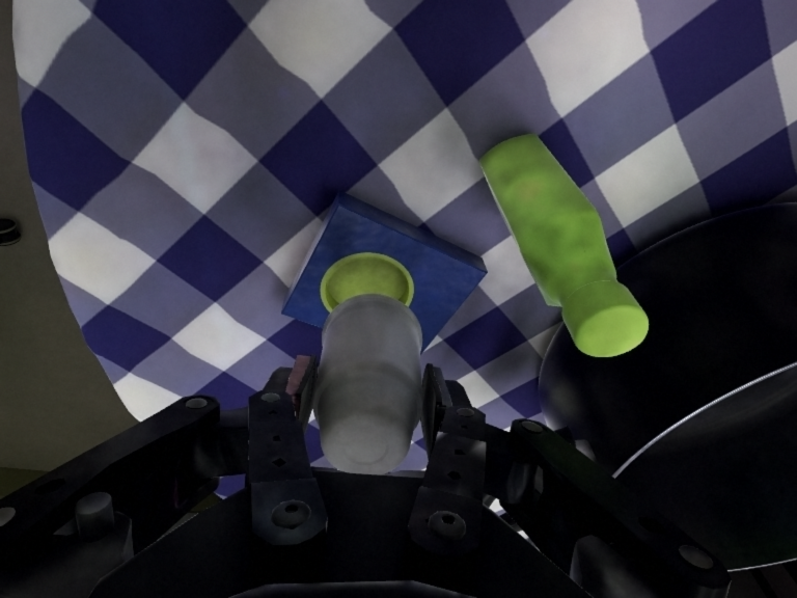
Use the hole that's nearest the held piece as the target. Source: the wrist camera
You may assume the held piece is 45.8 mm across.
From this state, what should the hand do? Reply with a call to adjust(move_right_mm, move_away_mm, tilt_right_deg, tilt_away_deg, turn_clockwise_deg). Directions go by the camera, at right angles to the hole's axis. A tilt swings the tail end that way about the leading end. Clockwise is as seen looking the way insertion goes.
adjust(-1.7, 13.4, 3, 15, 0)
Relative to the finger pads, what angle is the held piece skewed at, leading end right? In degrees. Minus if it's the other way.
0
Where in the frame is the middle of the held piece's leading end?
(372, 338)
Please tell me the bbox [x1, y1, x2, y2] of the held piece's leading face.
[322, 293, 422, 380]
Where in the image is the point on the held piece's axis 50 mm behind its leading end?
(367, 407)
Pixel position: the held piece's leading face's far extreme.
(373, 380)
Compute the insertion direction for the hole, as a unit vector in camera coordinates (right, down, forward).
[-0.07, -0.62, 0.78]
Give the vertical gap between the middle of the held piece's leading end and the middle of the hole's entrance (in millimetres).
52.7 mm
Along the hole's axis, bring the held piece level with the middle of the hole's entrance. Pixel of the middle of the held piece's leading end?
(369, 272)
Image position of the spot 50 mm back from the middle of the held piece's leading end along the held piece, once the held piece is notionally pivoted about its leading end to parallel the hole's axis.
(376, 432)
